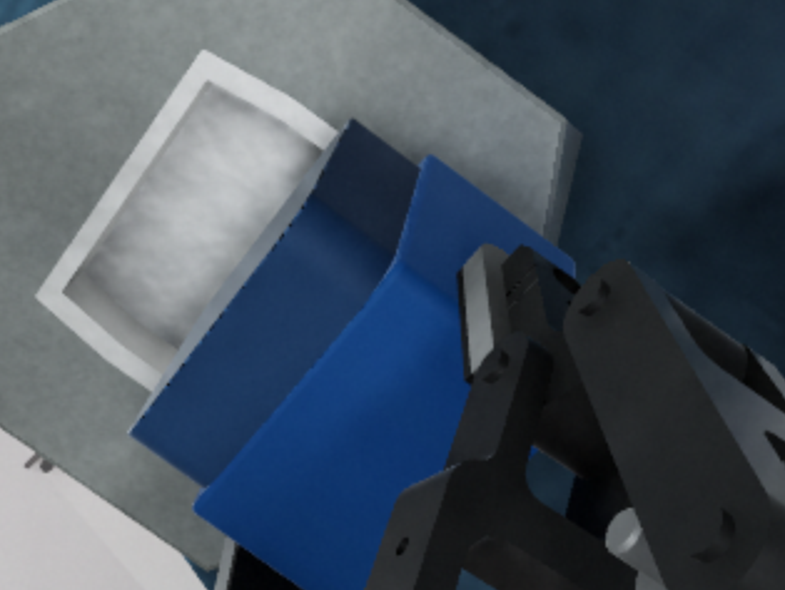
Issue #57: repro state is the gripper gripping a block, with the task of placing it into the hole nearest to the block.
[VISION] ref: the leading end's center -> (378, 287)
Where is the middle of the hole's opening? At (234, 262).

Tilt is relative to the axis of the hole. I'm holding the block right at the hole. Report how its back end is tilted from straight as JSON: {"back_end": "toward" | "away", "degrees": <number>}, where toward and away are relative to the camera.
{"back_end": "away", "degrees": 10}
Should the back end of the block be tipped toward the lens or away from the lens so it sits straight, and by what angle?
Toward the lens, 10°
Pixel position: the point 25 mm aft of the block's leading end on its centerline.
(363, 337)
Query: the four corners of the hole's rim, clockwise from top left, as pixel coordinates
(213, 70), (421, 221), (253, 438), (56, 299)
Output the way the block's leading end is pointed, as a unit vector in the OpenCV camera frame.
[0.21, -0.40, 0.89]
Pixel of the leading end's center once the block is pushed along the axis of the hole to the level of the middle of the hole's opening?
(379, 273)
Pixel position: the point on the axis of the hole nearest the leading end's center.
(226, 274)
